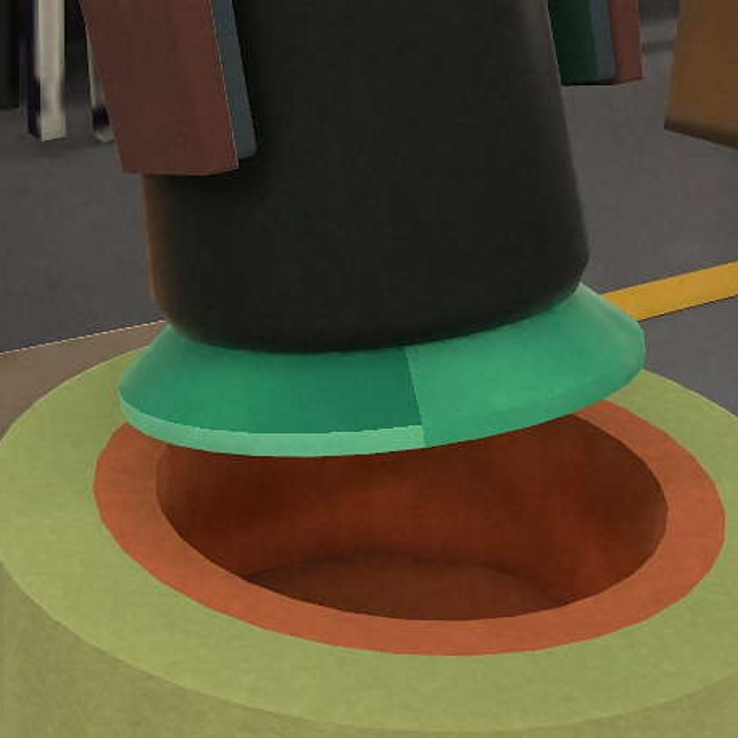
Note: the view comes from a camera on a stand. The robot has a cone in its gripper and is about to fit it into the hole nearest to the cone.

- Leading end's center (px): (385, 374)
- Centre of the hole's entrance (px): (414, 486)
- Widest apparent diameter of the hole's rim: 514 px
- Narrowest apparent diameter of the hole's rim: 241 px
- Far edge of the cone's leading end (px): (399, 309)
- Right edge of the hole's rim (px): (668, 505)
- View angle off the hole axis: 62 degrees
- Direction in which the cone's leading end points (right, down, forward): [0.07, 0.96, 0.28]
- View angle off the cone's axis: 74 degrees
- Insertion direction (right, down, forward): [-0.11, 0.90, 0.43]
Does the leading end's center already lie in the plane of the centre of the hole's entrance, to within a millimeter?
No
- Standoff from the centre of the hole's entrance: 17.5 mm
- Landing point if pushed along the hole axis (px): (376, 487)
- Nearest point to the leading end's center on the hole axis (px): (424, 373)
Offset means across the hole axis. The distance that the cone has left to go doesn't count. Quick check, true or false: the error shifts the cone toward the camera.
True
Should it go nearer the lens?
No
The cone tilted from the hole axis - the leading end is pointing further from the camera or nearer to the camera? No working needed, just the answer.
Nearer
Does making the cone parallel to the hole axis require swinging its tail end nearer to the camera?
Yes
